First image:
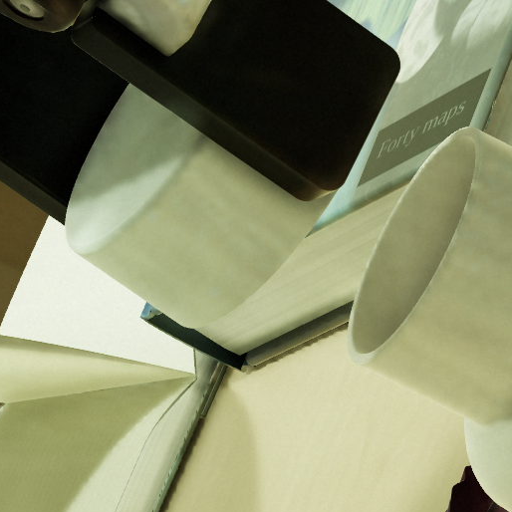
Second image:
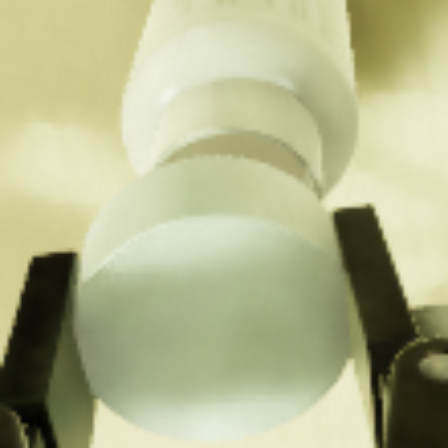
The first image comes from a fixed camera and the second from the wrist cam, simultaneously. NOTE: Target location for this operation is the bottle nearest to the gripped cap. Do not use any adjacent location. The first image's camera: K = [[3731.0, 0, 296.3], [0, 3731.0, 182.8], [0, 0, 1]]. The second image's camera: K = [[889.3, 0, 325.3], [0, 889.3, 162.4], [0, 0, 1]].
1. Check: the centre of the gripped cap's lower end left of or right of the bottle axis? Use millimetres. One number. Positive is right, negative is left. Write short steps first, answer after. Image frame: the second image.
Leading end at [214, 269], bottle at [233, 204]
Gap along the axis ≈ 18.7 mm
Pushed straight on, it lands at [222, 204]
Its miss has a component of 11.4 px left
Scale that way ≈ 5.33 px/mm
Offset = 11.4 / 5.33 = 2.1 mm
Answer: -2.1
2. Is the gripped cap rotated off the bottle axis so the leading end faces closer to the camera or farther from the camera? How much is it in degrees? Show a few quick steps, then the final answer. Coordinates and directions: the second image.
If it were straight, the gripped cap would be seen about 41° from end-on
It's seen about 35° from end-on
Its tail end leans 41 - 35 = 6° closer to the camera, so its leading end points farther from the camera
Answer: Farther, 6°
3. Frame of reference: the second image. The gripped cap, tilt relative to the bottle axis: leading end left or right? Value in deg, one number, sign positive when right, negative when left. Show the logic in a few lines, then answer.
Leading end at [214, 269]
10 mm back along its center line: [216, 305]
If it were straight, that would be at [210, 310]
The difference has a component of 5.9 px right
At about 6.22 px/mm, that's 5.9 / 6.22 = 0.9 mm
Its tail end leans asin(0.9 / 10) = 5° that way, so its leading end points left
Answer: -5
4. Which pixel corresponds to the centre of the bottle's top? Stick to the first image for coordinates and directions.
[412, 243]
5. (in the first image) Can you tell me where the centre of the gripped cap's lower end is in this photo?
[280, 182]
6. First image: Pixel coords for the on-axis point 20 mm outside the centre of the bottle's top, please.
[277, 175]
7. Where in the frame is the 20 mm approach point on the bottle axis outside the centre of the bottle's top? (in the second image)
[226, 274]
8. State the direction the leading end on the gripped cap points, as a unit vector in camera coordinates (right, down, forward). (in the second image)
[-0.14, -0.47, 0.87]
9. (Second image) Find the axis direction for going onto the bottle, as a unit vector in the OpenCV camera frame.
[-0.03, -0.56, 0.83]
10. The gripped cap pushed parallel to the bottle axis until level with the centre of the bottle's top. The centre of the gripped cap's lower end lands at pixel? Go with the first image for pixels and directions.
[406, 246]
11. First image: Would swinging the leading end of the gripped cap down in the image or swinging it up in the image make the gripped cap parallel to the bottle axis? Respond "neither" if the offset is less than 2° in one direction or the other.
Up
